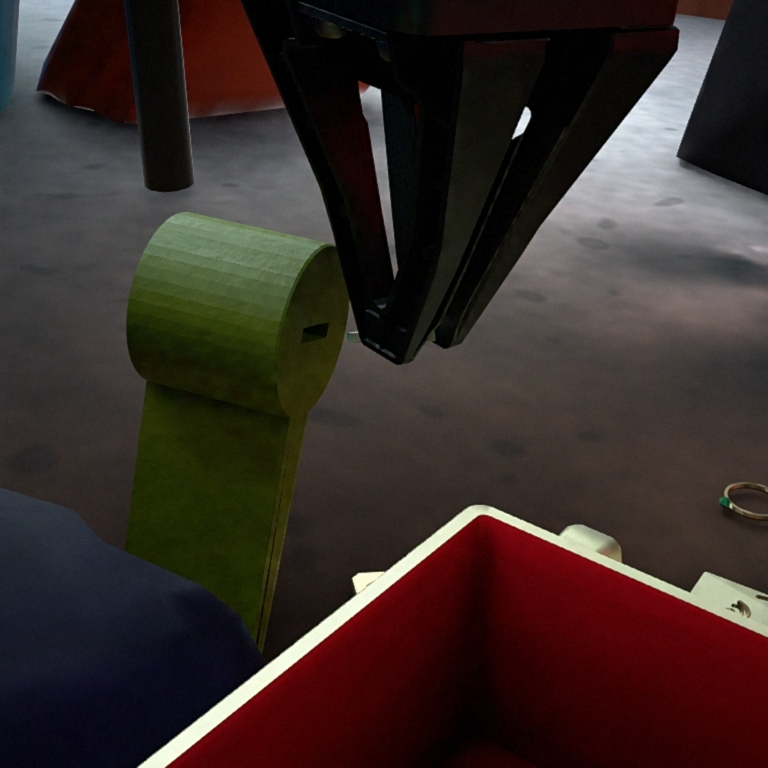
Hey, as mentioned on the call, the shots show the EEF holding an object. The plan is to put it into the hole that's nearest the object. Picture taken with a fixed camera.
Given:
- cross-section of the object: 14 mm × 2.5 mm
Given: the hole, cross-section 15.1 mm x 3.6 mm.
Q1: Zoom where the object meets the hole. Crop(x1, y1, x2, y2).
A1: crop(250, 230, 460, 440)
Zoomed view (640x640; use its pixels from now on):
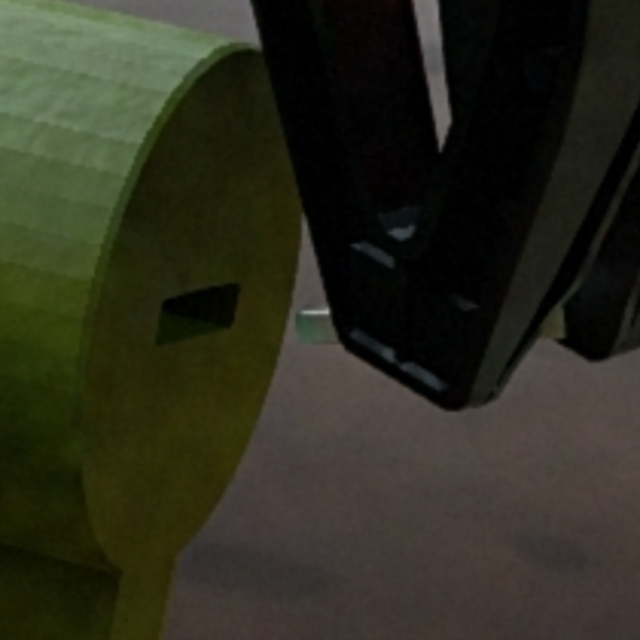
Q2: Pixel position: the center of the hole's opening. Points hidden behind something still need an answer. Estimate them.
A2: (198, 312)
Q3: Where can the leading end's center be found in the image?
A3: (300, 324)
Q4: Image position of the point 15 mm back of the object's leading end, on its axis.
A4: (501, 319)
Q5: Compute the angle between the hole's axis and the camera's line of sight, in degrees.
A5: 69
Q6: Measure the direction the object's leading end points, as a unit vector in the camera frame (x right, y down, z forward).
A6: [-0.97, 0.01, 0.25]
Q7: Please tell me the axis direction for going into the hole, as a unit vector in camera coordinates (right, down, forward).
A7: [-0.93, -0.24, 0.29]
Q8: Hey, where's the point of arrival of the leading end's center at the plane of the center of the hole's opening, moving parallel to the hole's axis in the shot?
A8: (210, 302)
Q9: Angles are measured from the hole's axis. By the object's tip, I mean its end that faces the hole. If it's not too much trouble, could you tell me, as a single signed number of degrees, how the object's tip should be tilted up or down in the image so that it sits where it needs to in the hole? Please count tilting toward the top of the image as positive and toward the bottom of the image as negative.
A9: +14°
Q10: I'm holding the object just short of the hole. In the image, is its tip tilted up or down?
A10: Down
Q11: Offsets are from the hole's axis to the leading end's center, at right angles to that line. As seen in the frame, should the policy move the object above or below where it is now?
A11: Below
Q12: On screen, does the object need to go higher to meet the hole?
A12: No
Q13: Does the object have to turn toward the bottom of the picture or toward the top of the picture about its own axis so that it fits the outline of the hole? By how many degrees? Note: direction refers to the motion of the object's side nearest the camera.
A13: 6 deg up
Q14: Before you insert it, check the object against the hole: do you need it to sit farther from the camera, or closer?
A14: Closer
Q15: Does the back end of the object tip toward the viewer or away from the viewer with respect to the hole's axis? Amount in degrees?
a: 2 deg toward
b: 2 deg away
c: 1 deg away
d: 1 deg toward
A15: b
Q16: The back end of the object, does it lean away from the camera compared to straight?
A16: Yes
